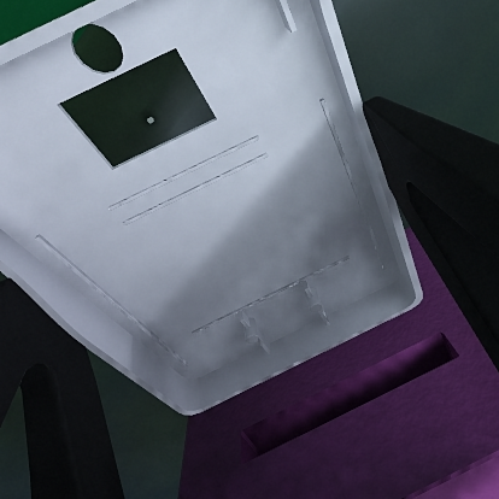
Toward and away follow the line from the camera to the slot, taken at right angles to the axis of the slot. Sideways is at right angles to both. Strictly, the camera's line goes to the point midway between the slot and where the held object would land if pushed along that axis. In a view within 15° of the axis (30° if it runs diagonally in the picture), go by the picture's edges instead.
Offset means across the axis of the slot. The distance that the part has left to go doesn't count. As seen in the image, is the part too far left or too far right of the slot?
Too far left
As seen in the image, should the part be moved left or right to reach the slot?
Right
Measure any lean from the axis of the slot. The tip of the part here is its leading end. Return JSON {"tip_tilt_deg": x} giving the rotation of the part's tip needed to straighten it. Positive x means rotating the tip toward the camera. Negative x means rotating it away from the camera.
{"tip_tilt_deg": 13}
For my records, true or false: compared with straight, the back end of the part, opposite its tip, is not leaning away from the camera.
True
